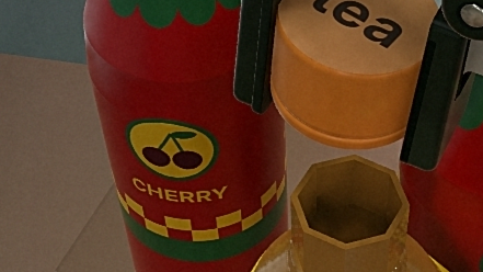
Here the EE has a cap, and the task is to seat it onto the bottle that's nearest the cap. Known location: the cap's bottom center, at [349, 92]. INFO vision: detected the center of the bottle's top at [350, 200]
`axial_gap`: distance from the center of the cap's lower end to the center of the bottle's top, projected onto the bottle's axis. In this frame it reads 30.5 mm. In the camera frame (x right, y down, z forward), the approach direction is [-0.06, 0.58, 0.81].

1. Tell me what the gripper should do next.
Swing the cap's top 4 degrees left, pivoting on its bottom. Move the cap 3.6 mm closer to the camera. Then slide it straight on.

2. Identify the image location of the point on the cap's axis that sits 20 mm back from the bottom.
[360, 17]

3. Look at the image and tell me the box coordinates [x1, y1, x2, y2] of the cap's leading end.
[270, 36, 427, 153]

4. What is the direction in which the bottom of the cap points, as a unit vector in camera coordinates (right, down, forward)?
[-0.14, 0.59, 0.79]

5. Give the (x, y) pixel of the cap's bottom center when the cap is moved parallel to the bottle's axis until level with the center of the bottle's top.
[346, 187]

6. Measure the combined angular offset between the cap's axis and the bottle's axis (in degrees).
4 degrees
